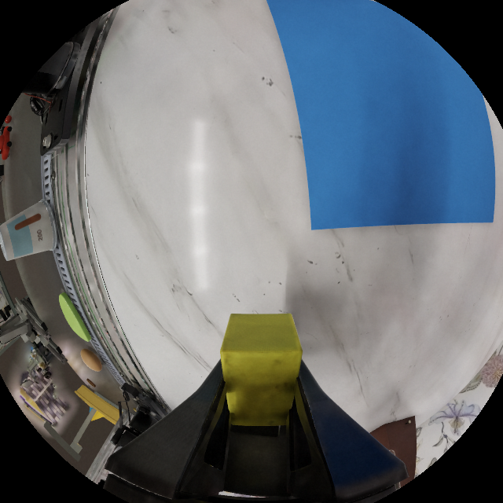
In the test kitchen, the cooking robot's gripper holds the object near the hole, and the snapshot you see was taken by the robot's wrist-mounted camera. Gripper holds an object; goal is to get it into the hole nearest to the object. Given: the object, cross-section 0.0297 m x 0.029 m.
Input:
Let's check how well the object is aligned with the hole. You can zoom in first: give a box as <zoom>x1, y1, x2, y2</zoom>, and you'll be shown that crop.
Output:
<zoom>160, 290, 350, 480</zoom>
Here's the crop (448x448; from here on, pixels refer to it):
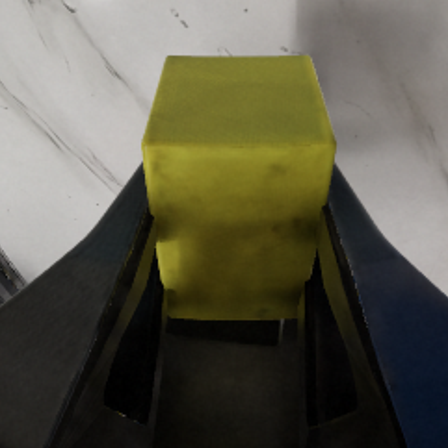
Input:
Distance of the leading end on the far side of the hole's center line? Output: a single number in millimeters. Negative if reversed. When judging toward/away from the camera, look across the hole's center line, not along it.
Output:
+0.2
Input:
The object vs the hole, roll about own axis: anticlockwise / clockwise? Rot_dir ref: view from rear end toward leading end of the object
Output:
anticlockwise
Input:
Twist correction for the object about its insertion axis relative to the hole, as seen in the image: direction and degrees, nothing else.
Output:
clockwise 7°
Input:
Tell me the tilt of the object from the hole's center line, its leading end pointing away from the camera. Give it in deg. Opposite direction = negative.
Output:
-10
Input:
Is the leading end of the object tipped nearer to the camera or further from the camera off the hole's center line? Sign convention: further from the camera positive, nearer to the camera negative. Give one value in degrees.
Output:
-10
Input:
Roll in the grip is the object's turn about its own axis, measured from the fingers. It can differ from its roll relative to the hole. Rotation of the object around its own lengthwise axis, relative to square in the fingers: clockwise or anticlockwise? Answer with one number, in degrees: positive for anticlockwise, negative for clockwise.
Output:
+1
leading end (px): (234, 274)
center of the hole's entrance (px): (223, 288)
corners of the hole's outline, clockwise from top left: (174, 232), (290, 244), (280, 346), (147, 329)
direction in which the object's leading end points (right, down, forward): [0.01, 0.98, 0.19]
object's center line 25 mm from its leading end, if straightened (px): (235, 230)
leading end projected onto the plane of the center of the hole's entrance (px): (234, 287)
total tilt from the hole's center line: 10°
